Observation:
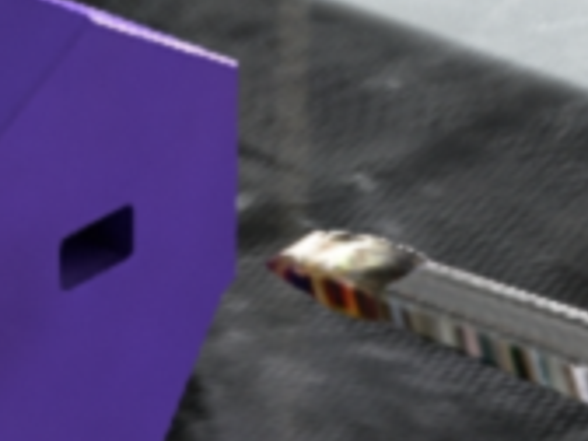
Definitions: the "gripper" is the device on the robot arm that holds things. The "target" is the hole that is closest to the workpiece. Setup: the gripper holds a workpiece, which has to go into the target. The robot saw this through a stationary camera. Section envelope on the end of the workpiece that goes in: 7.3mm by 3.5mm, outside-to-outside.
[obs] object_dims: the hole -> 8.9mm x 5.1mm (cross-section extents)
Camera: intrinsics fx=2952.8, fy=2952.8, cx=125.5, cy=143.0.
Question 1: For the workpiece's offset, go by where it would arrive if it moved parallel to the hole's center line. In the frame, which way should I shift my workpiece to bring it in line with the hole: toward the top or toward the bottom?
bottom
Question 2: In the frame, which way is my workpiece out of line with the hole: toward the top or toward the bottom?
top
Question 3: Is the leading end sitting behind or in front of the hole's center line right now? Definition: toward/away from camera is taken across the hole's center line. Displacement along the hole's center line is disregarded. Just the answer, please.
Behind
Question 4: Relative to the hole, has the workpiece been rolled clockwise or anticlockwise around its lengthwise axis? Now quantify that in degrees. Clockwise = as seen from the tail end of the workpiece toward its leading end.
Anticlockwise, 1 degree
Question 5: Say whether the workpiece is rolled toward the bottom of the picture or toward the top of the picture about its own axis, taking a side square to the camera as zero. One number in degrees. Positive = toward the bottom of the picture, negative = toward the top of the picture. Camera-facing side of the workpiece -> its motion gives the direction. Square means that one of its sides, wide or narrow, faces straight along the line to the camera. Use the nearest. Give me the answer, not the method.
36
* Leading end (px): [289, 249]
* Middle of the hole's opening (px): [97, 247]
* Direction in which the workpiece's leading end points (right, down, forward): [-0.76, -0.27, 0.59]
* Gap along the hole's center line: 15.6 mm
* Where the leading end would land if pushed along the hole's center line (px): [142, 188]
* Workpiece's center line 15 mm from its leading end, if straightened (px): [442, 312]
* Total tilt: 2 degrees
